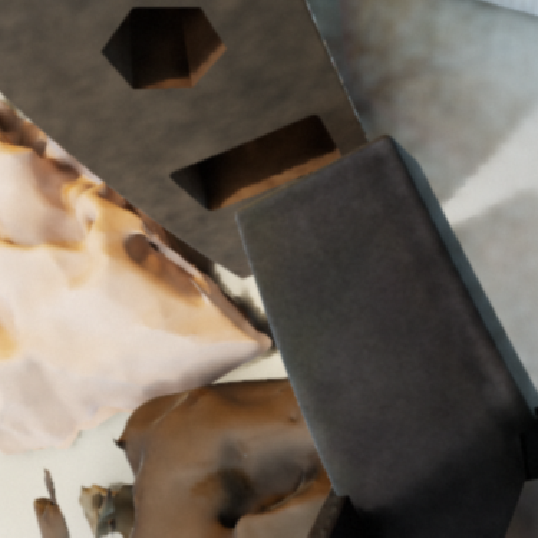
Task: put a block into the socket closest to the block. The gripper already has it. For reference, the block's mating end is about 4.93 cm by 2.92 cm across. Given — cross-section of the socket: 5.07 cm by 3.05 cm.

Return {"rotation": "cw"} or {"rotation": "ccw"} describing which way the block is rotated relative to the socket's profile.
{"rotation": "ccw"}
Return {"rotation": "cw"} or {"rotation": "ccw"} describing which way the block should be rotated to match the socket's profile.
{"rotation": "cw"}
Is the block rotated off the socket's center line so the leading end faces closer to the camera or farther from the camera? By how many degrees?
closer, 6°
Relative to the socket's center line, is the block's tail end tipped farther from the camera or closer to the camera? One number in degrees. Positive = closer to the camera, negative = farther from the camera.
-6
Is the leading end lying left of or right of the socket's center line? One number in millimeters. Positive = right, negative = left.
18
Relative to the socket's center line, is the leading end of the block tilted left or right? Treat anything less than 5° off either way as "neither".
neither
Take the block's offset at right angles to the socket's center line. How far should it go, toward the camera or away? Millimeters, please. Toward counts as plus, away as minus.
-11 mm
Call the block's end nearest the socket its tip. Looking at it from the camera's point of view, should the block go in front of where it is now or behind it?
behind
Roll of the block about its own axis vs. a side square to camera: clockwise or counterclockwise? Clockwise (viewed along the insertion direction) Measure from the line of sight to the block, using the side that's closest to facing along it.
counterclockwise
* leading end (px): [327, 184]
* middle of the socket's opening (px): [258, 167]
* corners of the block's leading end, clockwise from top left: [231, 209], [385, 128], [416, 158], [280, 227]
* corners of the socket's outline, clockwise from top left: [166, 174], [317, 112], [343, 158], [209, 212]
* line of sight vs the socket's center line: 58°
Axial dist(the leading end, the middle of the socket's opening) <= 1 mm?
no
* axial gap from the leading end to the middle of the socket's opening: 19 mm
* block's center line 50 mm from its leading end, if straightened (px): [393, 345]
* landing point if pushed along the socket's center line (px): [308, 132]
